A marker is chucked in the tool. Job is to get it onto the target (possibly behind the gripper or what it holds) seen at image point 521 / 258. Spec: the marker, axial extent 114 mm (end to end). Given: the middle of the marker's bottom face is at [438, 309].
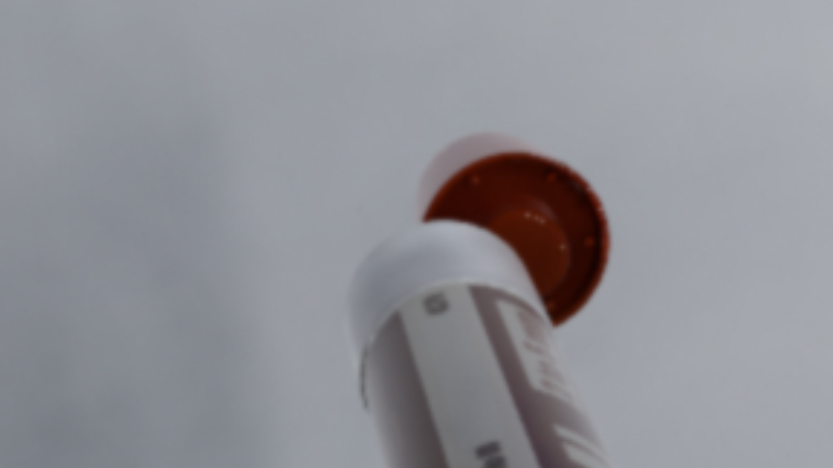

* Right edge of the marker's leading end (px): [533, 309]
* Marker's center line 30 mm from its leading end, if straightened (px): [473, 392]
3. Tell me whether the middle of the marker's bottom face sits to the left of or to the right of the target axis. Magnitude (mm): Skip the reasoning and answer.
Left, 7.8 mm
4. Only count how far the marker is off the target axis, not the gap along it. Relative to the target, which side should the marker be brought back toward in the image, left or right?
Right
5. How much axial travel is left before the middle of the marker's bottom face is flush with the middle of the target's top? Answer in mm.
Unclear when looking along the axis: about 0 to 11 mm. A side view would settle it.
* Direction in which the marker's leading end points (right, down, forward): [0.00, -0.38, 0.92]
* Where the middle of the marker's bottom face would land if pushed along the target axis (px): [436, 303]
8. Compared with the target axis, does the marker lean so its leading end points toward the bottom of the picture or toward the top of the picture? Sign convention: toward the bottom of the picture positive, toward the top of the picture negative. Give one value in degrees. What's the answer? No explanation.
-6.8
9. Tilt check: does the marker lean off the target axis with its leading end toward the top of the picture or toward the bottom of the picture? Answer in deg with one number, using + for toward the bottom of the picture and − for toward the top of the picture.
-6.8
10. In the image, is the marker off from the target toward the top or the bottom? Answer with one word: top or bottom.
bottom
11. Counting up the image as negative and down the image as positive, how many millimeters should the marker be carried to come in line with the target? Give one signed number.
-4.4 mm
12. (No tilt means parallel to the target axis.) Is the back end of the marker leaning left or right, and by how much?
Right, 1.8°
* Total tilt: 7.1 degrees
